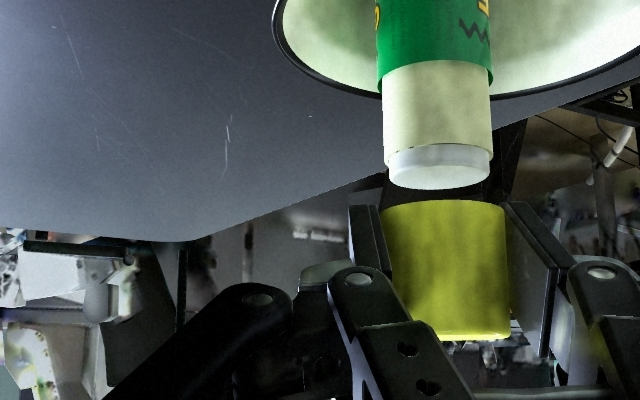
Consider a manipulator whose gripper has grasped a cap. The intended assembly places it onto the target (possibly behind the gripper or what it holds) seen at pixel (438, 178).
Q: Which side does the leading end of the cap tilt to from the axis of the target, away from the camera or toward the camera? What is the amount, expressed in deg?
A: away, 1°
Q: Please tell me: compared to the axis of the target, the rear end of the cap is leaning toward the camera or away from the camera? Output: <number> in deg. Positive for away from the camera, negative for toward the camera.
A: -1
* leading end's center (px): x=440, y=214
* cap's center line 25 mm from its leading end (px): x=444, y=317
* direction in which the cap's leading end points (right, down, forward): [0.00, -0.97, 0.24]
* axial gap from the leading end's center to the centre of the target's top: 9 mm
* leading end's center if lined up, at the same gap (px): x=440, y=215
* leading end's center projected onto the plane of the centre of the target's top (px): x=438, y=177
